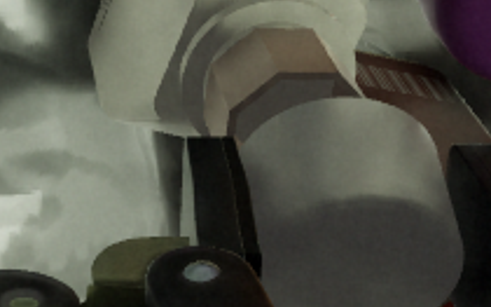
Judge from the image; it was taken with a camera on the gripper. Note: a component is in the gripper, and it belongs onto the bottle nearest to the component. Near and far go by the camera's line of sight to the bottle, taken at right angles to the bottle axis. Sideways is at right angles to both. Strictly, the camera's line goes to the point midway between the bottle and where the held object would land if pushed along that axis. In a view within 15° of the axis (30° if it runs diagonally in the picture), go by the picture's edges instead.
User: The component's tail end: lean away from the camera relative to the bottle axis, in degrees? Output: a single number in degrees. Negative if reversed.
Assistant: 5

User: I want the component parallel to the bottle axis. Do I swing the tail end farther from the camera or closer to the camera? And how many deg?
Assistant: closer, 5°

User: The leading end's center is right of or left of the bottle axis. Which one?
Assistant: right

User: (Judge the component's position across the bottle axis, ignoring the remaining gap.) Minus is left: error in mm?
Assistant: 2.4 mm
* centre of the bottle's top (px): x=298, y=138
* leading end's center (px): x=334, y=175
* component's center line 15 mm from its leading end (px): x=350, y=256
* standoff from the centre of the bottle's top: 10.9 mm
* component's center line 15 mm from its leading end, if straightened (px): x=368, y=241
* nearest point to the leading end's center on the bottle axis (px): x=318, y=180
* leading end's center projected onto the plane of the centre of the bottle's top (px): x=313, y=134
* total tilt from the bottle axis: 13°
